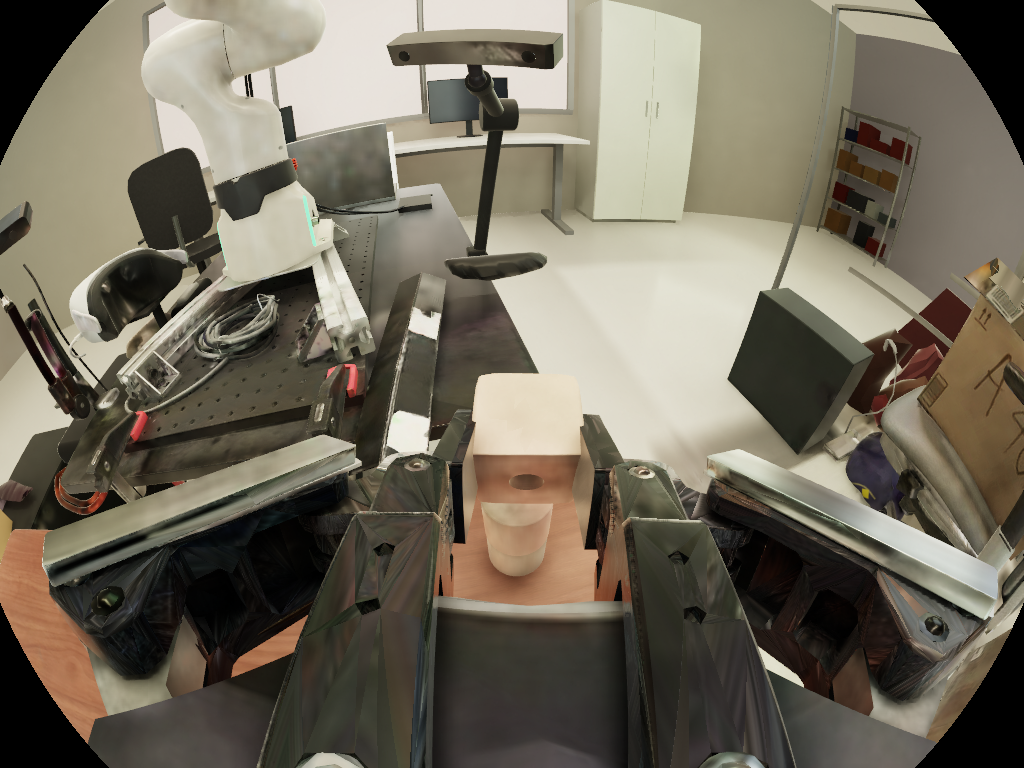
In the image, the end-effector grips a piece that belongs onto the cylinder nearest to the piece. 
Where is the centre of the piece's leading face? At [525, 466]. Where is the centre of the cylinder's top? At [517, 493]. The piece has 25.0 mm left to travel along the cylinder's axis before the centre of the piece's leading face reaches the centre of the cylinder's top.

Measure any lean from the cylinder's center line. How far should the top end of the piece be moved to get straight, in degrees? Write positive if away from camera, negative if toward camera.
+7°
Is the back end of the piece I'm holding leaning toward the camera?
Yes.
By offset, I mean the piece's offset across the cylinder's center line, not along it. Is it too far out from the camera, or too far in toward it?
Too far in toward the camera, 5 mm.
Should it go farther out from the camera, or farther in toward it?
Farther out from the camera, 5 mm.
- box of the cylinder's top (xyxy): [479, 464, 554, 526]
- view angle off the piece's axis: 30°
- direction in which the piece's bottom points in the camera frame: [0.01, 0.67, 0.75]
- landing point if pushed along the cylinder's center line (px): [524, 504]
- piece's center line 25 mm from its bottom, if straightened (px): [526, 412]
